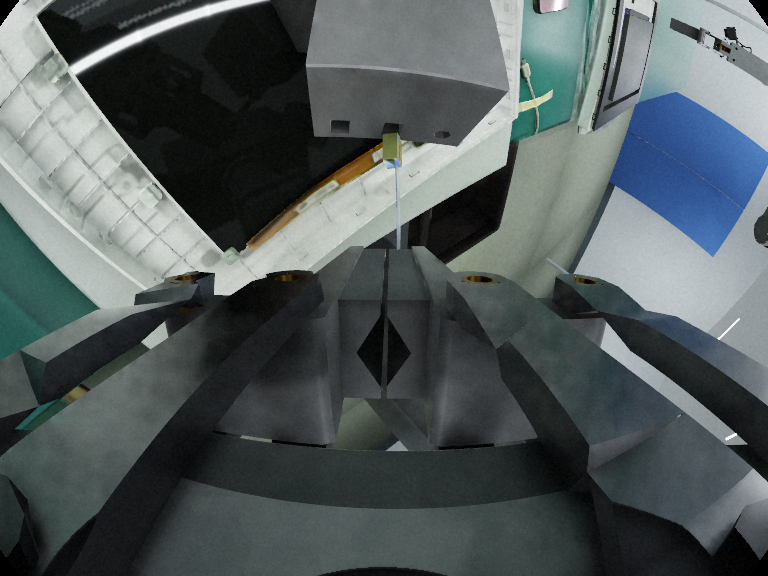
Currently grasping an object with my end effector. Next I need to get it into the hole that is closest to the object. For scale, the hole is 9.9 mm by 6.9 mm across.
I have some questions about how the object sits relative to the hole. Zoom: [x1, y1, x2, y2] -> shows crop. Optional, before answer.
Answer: [310, 100, 440, 230]
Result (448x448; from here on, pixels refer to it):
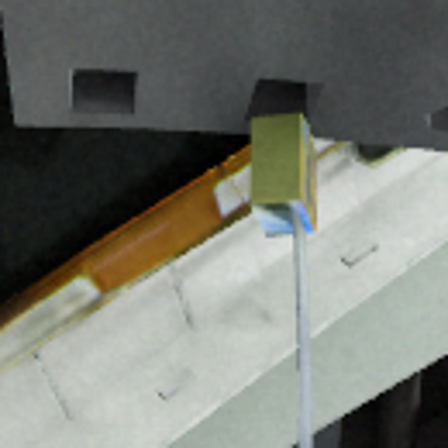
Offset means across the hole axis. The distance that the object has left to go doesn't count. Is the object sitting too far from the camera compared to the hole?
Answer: Yes
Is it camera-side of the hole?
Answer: No.
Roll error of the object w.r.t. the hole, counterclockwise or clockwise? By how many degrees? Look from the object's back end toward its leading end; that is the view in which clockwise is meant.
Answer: Counterclockwise, 22.0 degrees
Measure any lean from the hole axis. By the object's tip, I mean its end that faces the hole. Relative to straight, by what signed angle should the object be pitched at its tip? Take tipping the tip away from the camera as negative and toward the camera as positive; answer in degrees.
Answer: +5.2°
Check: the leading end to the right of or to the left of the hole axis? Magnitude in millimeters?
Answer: Right, 0.2 mm
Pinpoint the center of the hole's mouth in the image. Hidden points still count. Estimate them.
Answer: (283, 102)
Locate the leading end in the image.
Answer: (284, 130)
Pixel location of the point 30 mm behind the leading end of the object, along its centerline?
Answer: (283, 384)
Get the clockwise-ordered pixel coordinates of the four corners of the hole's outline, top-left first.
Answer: (257, 78), (325, 83), (306, 124), (244, 120)
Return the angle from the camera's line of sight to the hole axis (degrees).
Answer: 62.4 degrees
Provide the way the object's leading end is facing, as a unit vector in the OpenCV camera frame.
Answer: [0.01, -1.00, 0.08]
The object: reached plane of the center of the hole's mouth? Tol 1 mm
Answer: Yes
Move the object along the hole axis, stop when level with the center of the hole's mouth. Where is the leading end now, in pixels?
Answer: (284, 126)
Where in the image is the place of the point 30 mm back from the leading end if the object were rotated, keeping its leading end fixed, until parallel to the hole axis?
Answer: (284, 391)
